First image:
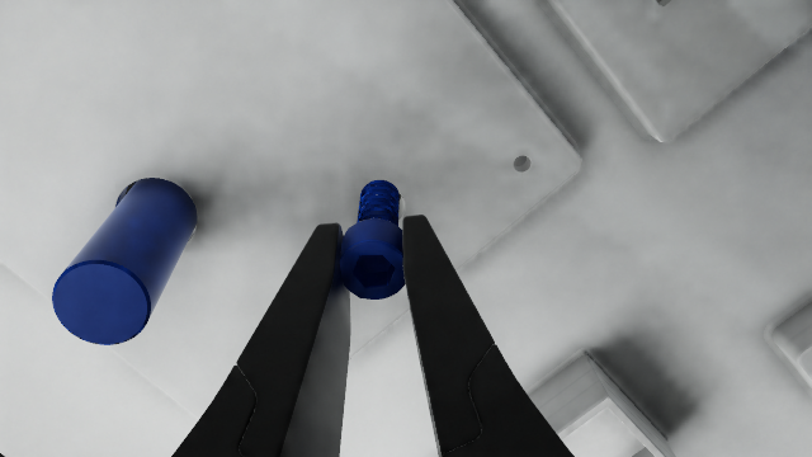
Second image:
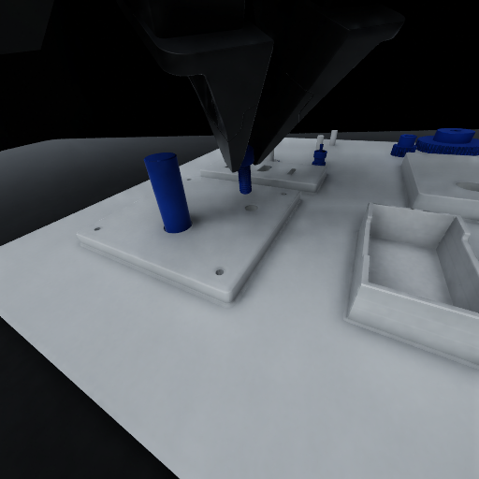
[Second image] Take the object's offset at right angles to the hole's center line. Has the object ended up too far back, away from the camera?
Yes
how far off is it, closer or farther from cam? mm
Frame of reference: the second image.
farther, 5 mm
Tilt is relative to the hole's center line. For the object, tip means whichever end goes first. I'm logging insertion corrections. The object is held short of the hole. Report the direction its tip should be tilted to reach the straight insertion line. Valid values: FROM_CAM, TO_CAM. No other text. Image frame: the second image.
TO_CAM
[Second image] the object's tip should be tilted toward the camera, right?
yes
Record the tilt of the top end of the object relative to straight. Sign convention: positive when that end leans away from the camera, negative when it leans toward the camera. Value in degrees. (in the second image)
-10°
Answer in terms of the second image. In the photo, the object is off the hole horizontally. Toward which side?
The left side
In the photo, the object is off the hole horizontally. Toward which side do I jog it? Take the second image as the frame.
The right side
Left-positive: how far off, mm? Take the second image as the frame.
4 mm
